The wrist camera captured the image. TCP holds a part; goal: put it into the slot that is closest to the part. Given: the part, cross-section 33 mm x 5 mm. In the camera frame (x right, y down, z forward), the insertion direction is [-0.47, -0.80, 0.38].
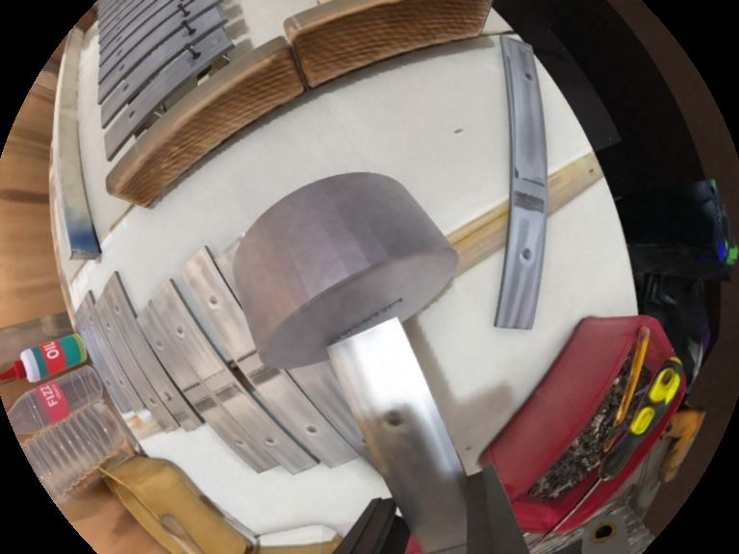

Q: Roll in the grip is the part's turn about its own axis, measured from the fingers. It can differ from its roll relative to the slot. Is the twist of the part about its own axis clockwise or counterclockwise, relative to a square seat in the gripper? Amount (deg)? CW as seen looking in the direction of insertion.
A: Clockwise, 5 deg
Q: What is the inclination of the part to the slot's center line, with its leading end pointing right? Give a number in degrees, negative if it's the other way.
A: +6
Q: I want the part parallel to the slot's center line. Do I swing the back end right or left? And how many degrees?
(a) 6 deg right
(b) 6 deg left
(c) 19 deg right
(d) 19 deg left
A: a
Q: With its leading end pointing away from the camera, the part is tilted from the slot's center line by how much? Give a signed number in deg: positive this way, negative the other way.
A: -6
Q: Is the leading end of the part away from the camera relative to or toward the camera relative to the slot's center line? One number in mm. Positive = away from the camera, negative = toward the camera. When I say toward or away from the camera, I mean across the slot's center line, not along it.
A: +2
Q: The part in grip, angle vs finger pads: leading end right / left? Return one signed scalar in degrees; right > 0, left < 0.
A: +1
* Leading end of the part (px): (361, 332)
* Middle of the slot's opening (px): (366, 320)
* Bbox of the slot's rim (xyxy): [329, 297, 403, 341]
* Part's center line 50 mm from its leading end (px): (408, 441)
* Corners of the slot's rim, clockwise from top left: (329, 340), (401, 297), (403, 300), (335, 341)
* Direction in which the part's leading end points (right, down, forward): [-0.38, -0.88, 0.29]
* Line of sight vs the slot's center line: 75 deg
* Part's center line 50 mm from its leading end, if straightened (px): (421, 438)
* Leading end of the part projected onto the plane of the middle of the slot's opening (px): (358, 326)
